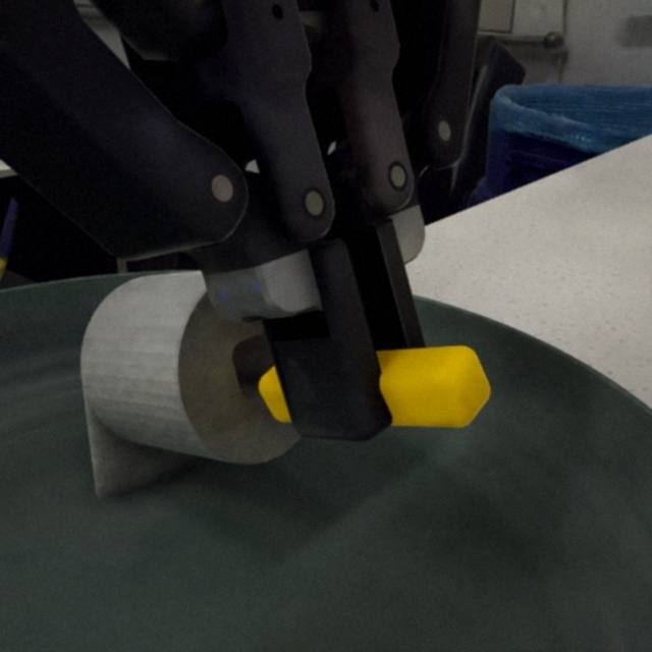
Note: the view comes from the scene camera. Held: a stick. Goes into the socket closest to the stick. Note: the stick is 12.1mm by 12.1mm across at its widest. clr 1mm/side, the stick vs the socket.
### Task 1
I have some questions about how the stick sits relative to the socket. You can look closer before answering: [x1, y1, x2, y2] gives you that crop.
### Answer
[150, 210, 410, 470]
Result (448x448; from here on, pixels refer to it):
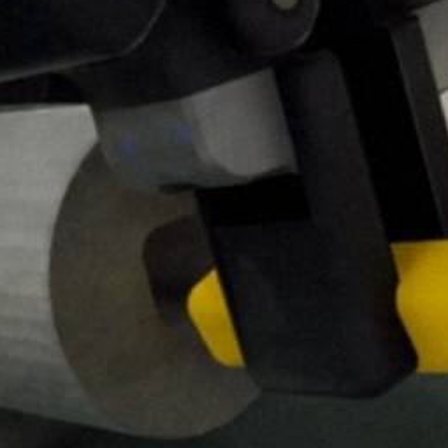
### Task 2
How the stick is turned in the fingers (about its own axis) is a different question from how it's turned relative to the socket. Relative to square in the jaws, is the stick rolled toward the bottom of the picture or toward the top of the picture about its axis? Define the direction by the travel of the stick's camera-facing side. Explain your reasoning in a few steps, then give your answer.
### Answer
Across its leading end, its midline runs from [202, 274] to [240, 344]
Square in the fingers, that would run from [208, 269] to [233, 349]
So it's rolled about 14° toward the bottom of the picture
Final answer: down
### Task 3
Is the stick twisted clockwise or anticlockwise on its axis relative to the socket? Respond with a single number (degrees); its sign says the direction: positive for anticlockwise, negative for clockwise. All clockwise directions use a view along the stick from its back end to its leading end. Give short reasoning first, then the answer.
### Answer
Across its leading end, its midline runs from [202, 274] to [240, 344]
Matched to the socket, that would run from [209, 269] to [233, 349]
So it's rolled about 14° anticlockwise
Final answer: 14
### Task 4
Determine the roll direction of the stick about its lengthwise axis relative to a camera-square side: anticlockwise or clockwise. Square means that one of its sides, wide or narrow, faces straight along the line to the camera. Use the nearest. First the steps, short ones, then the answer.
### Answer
Across its leading end, its midline runs from [202, 274] to [240, 344]
Square to the camera, that would run from [220, 266] to [222, 352]
So it's rolled about 35° anticlockwise
Final answer: anticlockwise
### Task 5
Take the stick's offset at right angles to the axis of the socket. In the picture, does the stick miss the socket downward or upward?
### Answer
It misses downward in the picture.
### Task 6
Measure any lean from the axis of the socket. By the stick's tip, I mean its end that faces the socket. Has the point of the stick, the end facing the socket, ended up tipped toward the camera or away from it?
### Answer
Away from it
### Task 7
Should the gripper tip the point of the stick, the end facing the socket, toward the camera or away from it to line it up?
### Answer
Toward the camera
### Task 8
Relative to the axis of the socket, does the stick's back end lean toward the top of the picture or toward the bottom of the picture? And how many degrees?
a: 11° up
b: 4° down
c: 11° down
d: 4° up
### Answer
d
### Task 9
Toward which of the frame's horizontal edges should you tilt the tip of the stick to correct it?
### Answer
Toward the top edge
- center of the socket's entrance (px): [188, 268]
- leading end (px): [221, 309]
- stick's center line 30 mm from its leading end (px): [391, 306]
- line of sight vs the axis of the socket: 41°
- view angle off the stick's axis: 40°
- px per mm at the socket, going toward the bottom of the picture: 7.4
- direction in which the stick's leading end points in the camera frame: [-0.69, 0.07, 0.72]
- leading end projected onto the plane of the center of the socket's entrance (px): [183, 306]
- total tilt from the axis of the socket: 4°
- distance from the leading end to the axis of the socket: 5.2 mm
